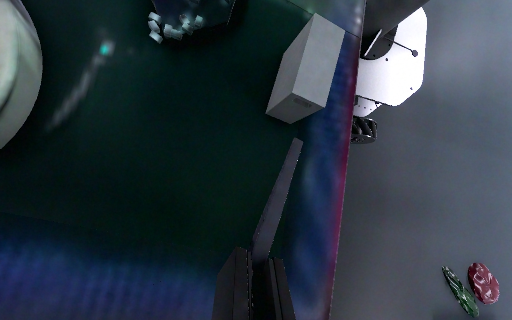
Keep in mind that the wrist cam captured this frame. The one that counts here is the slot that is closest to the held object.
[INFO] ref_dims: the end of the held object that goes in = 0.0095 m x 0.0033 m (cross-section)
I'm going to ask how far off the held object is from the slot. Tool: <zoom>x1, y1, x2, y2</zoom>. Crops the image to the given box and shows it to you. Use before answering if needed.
<zoom>240, 70, 360, 190</zoom>
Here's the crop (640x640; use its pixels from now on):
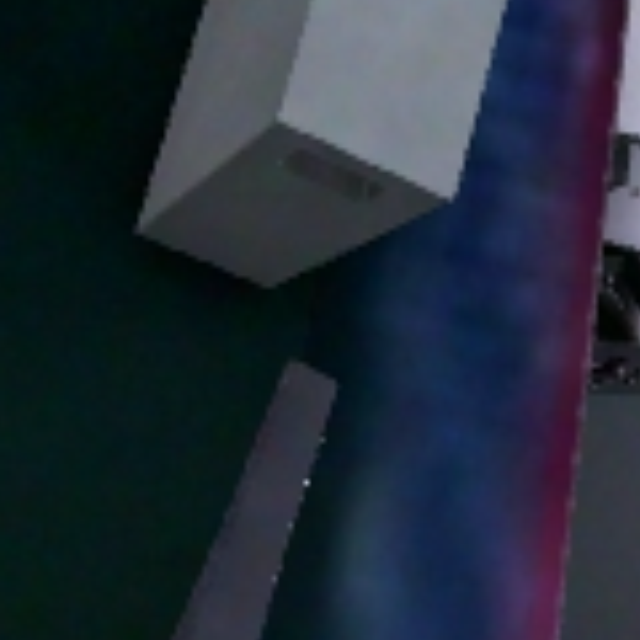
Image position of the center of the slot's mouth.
(332,176)
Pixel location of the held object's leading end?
(313,372)
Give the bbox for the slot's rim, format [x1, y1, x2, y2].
[275, 147, 389, 203]
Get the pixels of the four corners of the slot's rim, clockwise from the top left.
(275,164), (299,147), (389,188), (362,203)
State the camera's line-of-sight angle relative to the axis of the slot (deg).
64 deg
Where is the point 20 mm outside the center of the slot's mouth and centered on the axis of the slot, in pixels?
(287,333)
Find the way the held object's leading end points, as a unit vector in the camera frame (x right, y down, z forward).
[0.36, -0.93, 0.11]
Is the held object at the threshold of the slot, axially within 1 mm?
no
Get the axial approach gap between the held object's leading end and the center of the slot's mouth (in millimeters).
22.7 mm
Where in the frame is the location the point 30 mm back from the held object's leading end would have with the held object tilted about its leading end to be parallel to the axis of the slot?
(245,616)
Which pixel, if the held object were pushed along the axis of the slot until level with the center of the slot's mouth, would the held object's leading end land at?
(361,198)
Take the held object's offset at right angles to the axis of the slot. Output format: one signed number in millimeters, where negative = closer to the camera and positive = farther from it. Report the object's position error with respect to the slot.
3.9
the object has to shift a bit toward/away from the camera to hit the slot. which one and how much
toward, 3.9 mm
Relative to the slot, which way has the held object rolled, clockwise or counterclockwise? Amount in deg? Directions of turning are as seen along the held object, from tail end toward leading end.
Unclear from this view: somewhere between 36 deg clockwise and 5 deg clockwise. I'd look again from closer, or from another side.
